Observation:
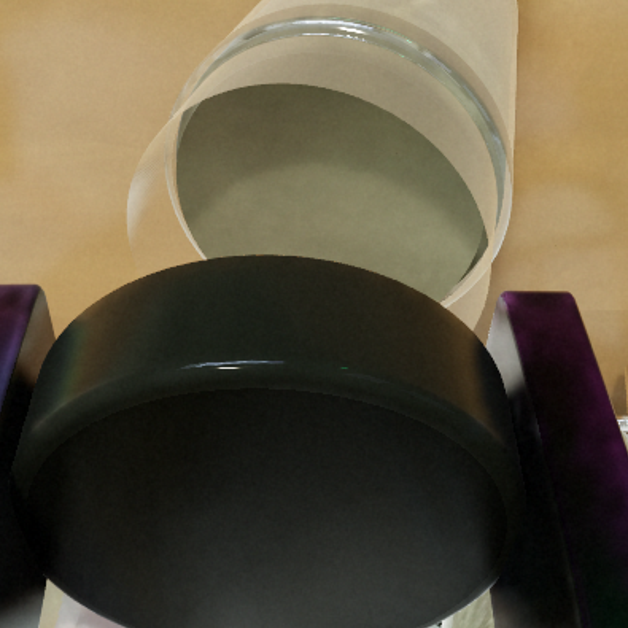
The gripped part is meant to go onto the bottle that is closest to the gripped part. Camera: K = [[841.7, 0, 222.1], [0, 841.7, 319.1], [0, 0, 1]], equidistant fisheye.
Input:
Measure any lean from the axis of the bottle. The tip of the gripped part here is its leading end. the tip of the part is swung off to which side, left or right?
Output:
left

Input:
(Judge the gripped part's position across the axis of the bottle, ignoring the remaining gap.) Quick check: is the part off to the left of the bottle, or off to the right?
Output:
It's off to the right.

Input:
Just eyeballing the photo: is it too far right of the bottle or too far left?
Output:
It's too far right.

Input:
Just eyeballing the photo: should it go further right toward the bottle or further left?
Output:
It should go further left.

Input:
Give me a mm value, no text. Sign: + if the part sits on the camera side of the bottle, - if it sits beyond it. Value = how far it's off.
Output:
-7.7
